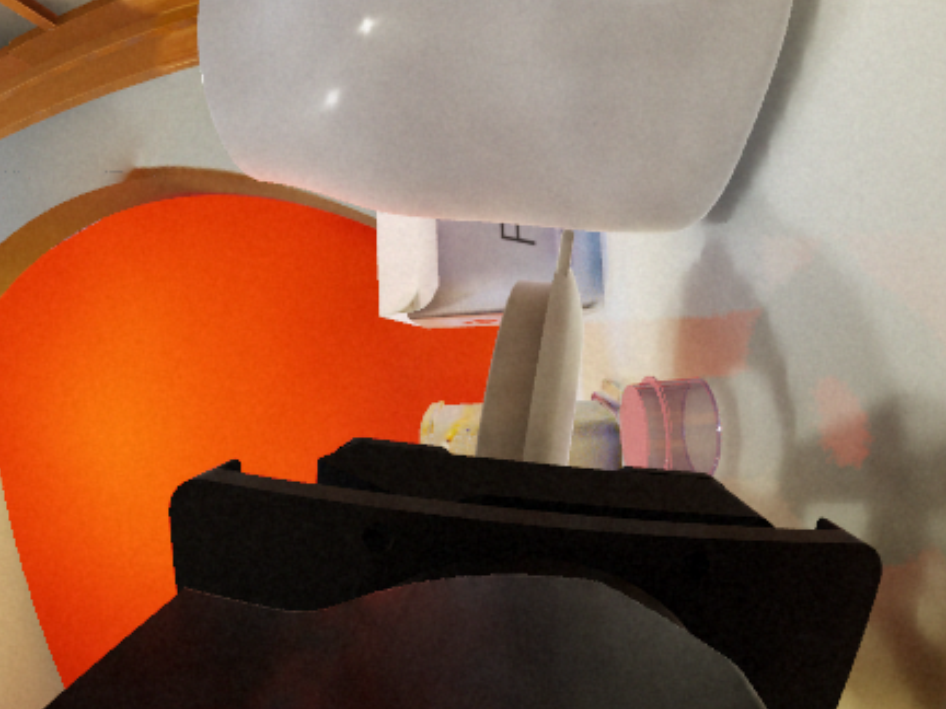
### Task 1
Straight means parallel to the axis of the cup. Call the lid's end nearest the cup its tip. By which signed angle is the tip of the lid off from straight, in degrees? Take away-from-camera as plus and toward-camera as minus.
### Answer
-5.7°
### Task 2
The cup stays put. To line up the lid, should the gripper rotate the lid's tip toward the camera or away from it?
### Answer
Rotate the tip 5.7° away from the camera.
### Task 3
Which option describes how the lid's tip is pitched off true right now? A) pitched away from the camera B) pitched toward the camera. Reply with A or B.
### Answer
B
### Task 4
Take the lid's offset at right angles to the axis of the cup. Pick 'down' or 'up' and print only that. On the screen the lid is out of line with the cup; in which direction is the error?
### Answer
down
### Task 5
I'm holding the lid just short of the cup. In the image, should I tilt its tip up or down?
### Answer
Up
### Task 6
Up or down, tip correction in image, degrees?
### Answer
Up 12.6°
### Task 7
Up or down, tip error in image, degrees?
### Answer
Down 12.6°
